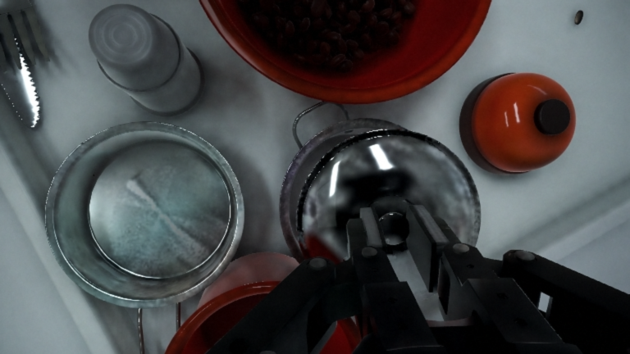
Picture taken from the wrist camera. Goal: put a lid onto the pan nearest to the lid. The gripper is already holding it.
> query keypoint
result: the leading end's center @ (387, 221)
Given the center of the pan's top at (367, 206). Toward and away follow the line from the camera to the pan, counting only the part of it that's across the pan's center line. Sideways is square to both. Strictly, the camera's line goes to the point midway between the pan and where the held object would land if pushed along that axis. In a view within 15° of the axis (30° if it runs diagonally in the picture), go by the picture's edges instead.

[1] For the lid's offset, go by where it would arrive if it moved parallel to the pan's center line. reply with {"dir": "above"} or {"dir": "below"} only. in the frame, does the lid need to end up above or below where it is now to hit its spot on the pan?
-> {"dir": "above"}
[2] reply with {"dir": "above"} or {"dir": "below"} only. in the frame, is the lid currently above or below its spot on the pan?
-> {"dir": "below"}
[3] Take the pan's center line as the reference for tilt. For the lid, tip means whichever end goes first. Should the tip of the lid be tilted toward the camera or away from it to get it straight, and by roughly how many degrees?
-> Toward the camera, 6°
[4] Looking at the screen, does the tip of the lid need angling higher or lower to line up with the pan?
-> Lower
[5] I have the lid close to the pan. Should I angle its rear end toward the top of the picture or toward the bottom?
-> Top
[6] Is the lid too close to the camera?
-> No.
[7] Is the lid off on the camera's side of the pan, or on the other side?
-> the other side
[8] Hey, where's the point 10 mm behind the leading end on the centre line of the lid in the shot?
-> (392, 227)
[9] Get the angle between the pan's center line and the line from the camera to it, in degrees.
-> 19°
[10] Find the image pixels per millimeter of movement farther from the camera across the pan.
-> 1.7
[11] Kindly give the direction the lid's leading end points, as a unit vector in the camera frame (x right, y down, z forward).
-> [0.00, -0.15, 0.99]
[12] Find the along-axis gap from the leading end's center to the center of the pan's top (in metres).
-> 0.0250 m
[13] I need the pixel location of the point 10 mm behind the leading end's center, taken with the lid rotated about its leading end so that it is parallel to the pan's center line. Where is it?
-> (395, 224)
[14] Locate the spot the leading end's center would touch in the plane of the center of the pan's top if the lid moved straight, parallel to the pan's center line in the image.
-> (371, 214)
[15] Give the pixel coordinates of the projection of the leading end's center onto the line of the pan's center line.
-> (383, 211)
